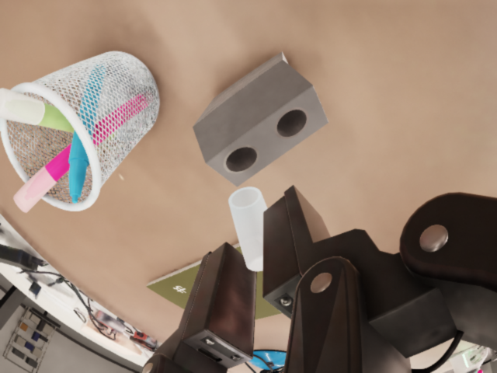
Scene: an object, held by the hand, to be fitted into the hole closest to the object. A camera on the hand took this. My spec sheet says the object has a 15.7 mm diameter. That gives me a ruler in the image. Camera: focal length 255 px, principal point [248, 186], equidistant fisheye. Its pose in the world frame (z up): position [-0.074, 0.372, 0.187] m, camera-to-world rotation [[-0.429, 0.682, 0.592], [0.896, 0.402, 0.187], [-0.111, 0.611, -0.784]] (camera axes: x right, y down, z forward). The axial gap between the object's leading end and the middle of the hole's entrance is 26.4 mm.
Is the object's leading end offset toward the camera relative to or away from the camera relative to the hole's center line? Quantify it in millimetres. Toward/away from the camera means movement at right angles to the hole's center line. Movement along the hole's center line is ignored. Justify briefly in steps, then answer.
Leading end at [245, 198], hole at [241, 159]
Gap along the axis ≈ 26.4 mm
Pushed straight in, it lands at [227, 159]
Its miss has a component of 6.9 px toward the camera
Scale that way ≈ 1.29 px/mm
Offset = 6.9 / 1.29 = 5.3 mm
Final answer: Toward, 5.3 mm
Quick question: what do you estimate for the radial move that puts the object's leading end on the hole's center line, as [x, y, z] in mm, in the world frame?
[-0.7, 7.3, -4.3]
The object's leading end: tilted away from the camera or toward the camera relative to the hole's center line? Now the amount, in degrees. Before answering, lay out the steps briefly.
If it were straight, the object would be seen about 56° from end-on
It's seen about 53° from end-on
Its back end leans 56 - 53 = 3° toward the camera, so its leading end points away from the camera
Final answer: Away, 3°
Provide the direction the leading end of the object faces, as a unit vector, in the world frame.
[-0.02, -0.41, -0.91]
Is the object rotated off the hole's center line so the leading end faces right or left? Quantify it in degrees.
Right, 5°
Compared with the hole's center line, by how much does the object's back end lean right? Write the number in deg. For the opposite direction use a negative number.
-5
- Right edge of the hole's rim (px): [256, 152]
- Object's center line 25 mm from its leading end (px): [261, 246]
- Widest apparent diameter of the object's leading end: 34 px
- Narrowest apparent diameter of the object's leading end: 20 px
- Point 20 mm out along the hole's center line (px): [255, 187]
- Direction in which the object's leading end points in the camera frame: [-0.26, -0.73, 0.63]
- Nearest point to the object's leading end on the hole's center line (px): [260, 197]
